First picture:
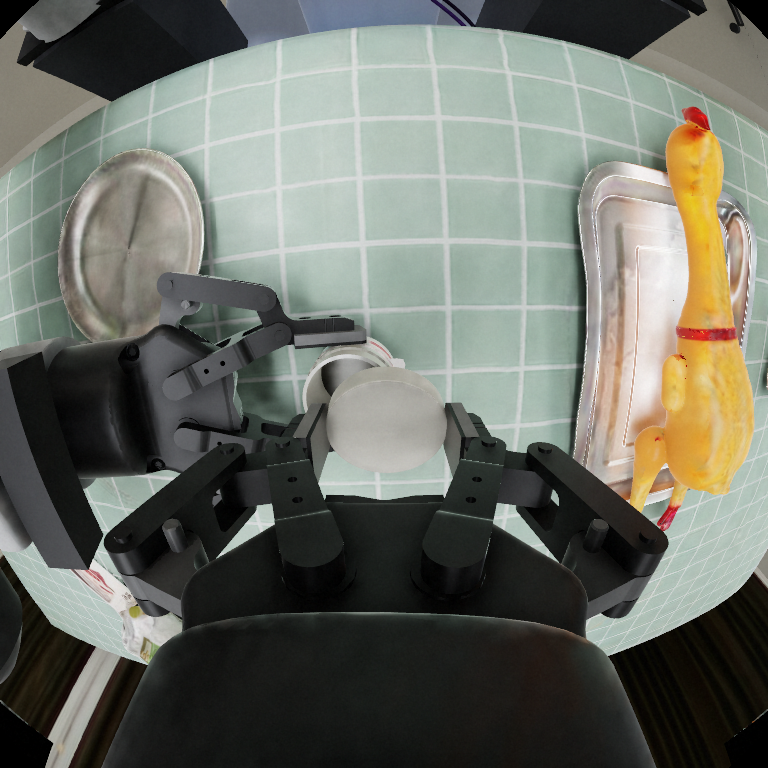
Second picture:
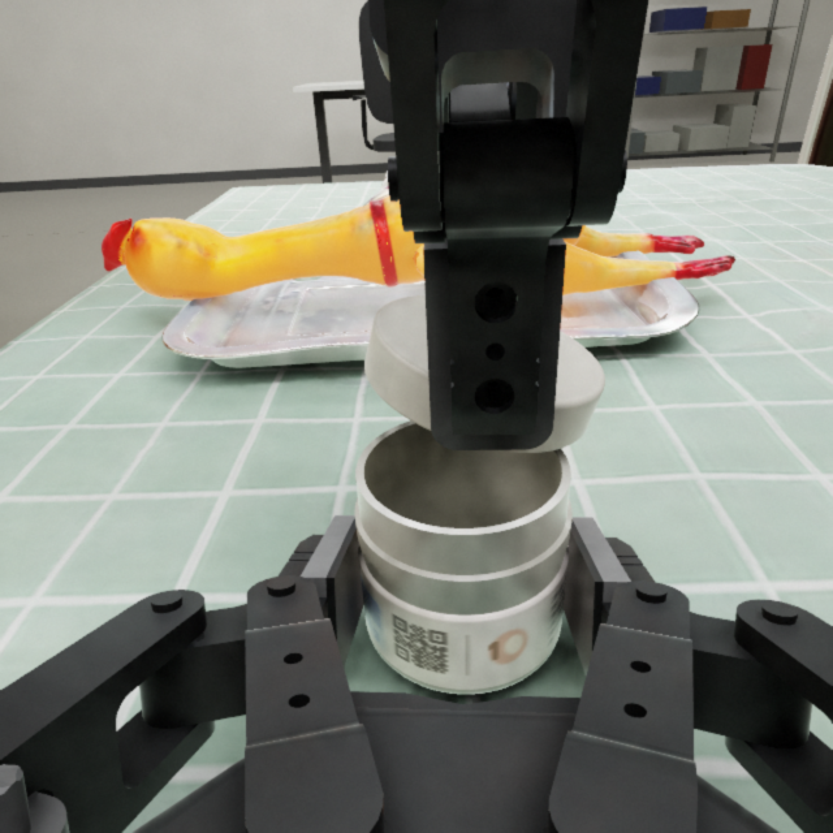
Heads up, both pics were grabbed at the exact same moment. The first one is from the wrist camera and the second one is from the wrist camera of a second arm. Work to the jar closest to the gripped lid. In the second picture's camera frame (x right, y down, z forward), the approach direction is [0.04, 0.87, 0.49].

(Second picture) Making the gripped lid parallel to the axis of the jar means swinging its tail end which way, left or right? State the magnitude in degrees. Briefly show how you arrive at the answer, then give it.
Leading end at (476, 386)
10 mm back along its center line: (488, 347)
If it were straight, that would be at (477, 346)
The difference has a component of 11.9 px right
At about 4.48 px/mm, that's 11.9 / 4.48 = 2.7 mm
Its tail end leans asin(2.7 / 10) = 16° that way, so its leading end points left
=> Left, 16°
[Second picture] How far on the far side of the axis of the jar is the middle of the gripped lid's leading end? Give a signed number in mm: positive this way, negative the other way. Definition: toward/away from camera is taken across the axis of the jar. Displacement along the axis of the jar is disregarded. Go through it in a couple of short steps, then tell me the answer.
The second picture: leading end at (476, 386), jar at (461, 464)
The first picture: leading end at (386, 416), jar at (349, 400)
Let g be the gap along the axis, d the offset away from the second picture's camera, and s the offset to the right in the second picture
s ≈ 3.4 mm
In the second picture it looks 18.2 mm out along the axis: 0.83 g + 0.56 d - 0.01 s = 18.2
In the first picture it looks 18.2 mm across the axis (right is positive): 0.96 d + 0.27 s = 18.2
Solving: g = 9.8 mm, d = 18.0 mm
=> 18.0
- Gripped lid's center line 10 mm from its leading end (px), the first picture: (386, 430)
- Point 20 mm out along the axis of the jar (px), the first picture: (344, 417)
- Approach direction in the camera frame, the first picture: [0.01, -0.31, 0.95]
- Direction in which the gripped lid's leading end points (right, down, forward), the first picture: [0.01, -0.55, 0.83]
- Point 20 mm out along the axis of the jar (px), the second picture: (460, 381)
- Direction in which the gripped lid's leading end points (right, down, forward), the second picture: [-0.22, 0.84, 0.50]
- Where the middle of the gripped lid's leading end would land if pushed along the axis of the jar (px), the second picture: (476, 422)
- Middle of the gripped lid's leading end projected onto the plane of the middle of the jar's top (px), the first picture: (386, 407)
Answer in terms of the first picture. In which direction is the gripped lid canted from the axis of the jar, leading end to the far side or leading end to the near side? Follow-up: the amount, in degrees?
Near side, 15°
